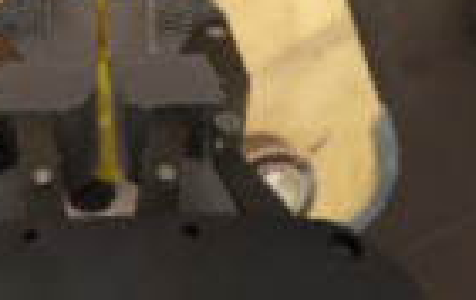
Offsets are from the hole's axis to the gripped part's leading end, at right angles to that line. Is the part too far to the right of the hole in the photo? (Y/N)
Y
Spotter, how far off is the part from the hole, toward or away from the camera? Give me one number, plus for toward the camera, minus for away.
-10 mm
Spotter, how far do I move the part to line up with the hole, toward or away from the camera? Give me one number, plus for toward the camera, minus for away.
+10 mm
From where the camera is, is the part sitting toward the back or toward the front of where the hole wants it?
back
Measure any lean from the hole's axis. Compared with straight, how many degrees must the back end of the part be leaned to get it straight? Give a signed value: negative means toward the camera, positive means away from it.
-7°
